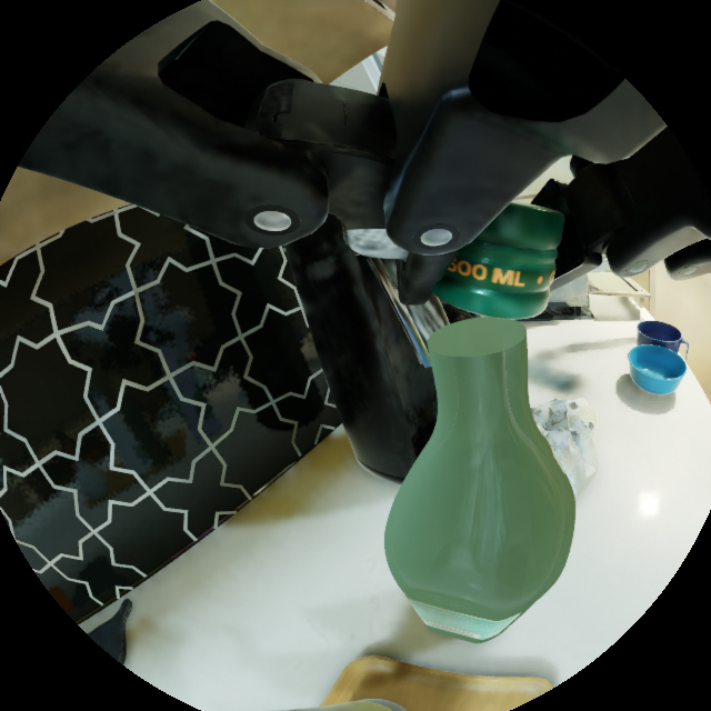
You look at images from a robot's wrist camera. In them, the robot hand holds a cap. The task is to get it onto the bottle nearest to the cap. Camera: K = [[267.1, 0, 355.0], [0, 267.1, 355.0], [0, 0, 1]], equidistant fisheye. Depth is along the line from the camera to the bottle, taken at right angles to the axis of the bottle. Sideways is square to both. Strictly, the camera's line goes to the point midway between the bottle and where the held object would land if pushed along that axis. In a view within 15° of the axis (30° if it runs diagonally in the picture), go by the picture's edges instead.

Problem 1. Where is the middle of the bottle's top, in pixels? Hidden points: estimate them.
[476, 333]
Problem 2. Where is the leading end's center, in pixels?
[486, 291]
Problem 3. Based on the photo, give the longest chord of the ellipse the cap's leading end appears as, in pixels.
121
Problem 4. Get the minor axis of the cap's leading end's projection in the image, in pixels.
45
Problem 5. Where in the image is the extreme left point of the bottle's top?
[427, 339]
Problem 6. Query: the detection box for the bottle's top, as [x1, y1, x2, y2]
[427, 316, 526, 357]
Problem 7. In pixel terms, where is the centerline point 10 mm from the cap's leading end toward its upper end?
[492, 253]
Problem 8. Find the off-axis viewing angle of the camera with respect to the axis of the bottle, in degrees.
69
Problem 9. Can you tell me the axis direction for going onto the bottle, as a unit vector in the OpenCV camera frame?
[0.29, 0.90, 0.34]
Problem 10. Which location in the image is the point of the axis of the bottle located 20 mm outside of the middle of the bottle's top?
[461, 251]
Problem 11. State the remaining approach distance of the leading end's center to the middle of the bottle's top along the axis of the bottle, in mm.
8.9 mm
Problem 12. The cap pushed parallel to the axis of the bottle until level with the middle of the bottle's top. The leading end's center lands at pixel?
[491, 324]
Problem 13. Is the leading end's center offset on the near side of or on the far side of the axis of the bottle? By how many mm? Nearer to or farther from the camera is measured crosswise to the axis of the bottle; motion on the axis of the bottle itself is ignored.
4.9 mm to the far side
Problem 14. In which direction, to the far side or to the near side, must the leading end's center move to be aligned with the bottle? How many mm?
4.9 mm to the near side
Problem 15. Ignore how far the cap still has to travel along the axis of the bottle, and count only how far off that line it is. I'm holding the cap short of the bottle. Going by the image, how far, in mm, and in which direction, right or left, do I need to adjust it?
4.2 mm, left
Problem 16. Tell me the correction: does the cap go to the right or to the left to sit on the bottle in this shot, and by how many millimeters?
To the left, 4.2 millimeters
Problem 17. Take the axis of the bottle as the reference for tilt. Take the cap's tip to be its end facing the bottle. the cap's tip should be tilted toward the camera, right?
yes
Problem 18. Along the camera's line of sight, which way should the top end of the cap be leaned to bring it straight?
Away from the camera
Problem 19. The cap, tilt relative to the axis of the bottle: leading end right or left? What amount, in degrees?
18° left
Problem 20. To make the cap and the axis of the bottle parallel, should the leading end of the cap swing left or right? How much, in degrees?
18° right
